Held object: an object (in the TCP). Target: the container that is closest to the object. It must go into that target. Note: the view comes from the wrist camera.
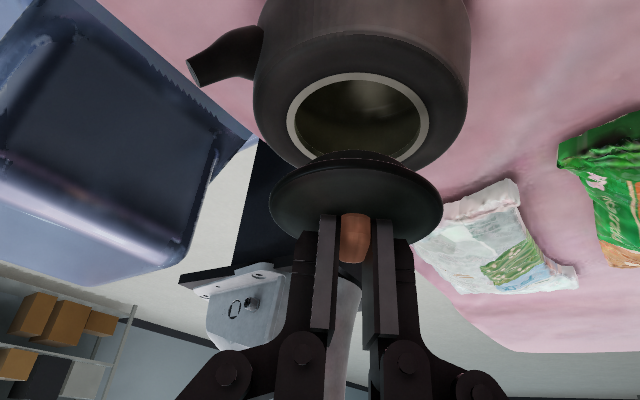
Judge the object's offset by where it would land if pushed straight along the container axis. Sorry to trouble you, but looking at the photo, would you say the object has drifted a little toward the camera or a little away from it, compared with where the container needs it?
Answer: toward

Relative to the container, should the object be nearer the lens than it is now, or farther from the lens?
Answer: Farther
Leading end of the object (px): (355, 185)
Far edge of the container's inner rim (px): (354, 167)
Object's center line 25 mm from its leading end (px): (352, 248)
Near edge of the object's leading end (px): (357, 149)
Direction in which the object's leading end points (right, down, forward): [0.08, -0.85, 0.53]
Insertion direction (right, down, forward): [0.09, -0.85, 0.53]
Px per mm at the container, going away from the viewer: 1.7
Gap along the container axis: 0.0299 m
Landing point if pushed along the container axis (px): (357, 125)
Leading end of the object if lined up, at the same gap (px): (353, 189)
